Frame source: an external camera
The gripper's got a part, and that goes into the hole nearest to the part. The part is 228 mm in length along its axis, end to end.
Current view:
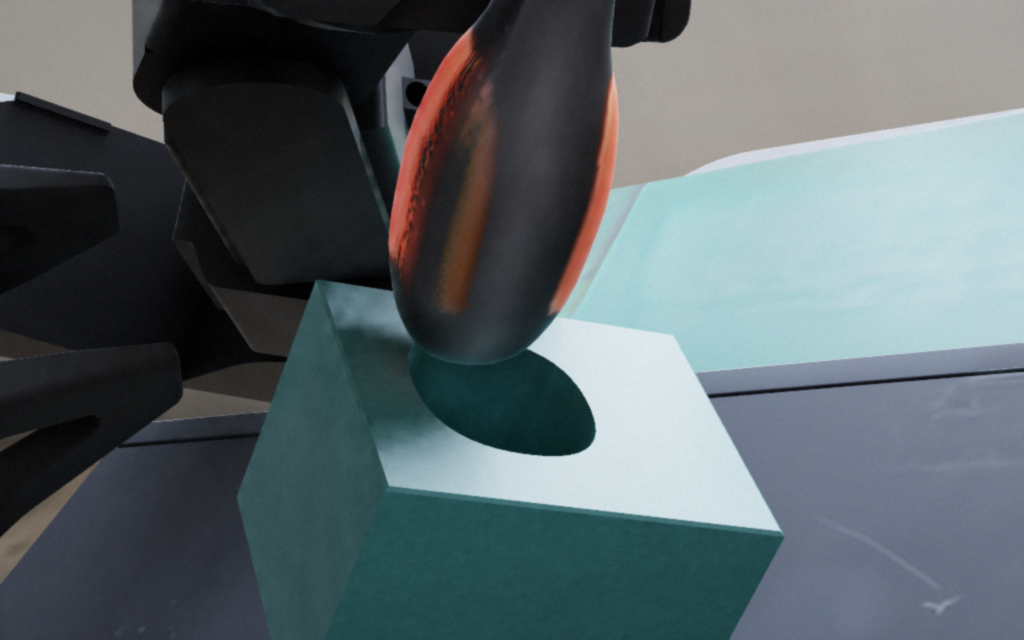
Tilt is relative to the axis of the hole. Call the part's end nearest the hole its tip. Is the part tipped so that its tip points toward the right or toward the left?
Its tip points toward the right.
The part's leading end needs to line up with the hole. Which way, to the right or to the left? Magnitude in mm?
10.3 mm right
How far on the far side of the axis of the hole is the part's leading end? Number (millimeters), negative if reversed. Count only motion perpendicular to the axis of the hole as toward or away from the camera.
2.9
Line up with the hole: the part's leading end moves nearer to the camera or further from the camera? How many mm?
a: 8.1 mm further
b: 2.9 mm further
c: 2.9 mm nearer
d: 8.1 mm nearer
c
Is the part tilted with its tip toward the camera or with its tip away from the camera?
It's tilted 6° with its tip away from the camera.
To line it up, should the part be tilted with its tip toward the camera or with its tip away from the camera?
Tilt it 6° with its tip toward the camera.
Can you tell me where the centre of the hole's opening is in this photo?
(502, 393)
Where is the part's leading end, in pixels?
(457, 338)
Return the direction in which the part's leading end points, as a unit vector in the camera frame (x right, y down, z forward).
[-0.24, 0.78, 0.57]
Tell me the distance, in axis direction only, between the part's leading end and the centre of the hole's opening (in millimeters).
4.6
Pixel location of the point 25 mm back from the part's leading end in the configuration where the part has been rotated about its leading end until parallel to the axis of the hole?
(509, 212)
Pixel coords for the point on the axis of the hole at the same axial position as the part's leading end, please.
(511, 371)
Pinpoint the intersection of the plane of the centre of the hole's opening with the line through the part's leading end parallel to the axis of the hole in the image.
(448, 360)
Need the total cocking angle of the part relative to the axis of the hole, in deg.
8
